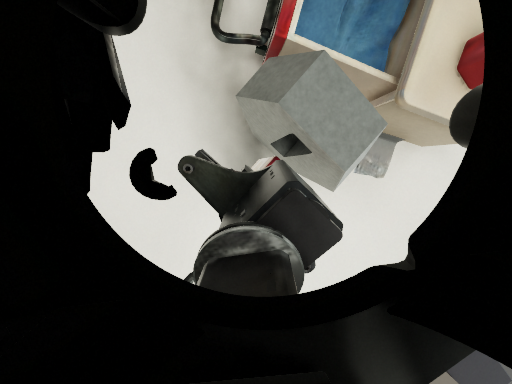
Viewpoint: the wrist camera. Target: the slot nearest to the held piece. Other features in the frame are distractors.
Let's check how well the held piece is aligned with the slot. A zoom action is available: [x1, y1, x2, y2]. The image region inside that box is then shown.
[230, 90, 330, 190]
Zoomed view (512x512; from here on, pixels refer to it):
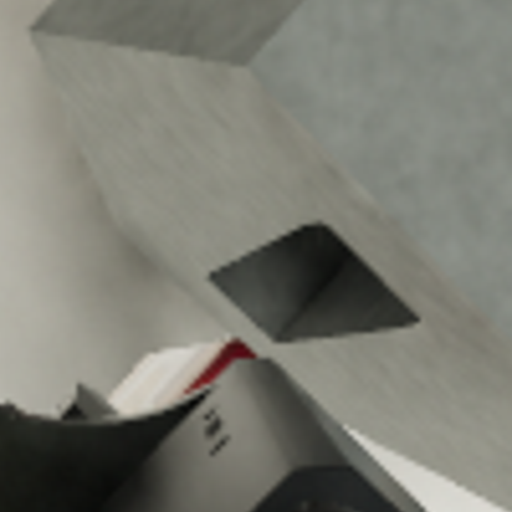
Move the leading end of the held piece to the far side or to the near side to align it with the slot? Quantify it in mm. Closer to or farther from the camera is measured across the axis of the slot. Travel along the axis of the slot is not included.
Hard to tell from this view: probably between 10.0 mm to the near side and 5.0 mm to the far side. I'd look again from closer, or from another side.
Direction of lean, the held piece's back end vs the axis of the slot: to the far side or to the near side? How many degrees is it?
Near side, 1°
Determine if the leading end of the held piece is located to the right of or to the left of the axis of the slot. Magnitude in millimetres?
Left, 0.8 mm
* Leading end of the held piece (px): (218, 373)
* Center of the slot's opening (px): (293, 295)
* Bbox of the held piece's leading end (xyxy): [151, 332, 315, 408]
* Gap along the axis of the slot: 19.3 mm
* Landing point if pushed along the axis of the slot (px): (286, 297)
